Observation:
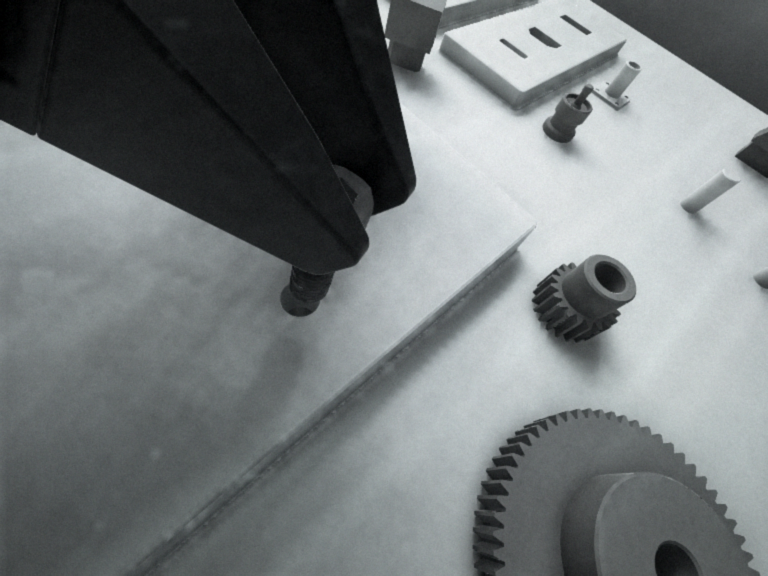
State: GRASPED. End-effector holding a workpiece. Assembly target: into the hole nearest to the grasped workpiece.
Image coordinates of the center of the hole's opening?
x=300, y=298

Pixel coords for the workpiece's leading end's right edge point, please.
x=328, y=288

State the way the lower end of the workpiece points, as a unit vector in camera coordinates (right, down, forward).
[-0.29, 0.48, 0.83]

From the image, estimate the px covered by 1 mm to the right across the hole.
4.4

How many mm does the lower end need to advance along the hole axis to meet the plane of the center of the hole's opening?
8.9 mm

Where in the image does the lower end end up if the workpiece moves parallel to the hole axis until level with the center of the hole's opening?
x=307, y=305

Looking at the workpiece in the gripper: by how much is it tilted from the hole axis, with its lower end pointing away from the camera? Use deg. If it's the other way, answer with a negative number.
0

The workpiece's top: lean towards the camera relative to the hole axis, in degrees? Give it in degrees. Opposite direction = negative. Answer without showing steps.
0

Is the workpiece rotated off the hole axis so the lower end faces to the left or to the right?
Left

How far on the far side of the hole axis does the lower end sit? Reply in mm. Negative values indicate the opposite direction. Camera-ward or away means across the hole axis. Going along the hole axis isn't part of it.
-1.6

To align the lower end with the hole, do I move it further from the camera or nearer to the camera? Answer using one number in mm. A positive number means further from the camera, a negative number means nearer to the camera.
1.6
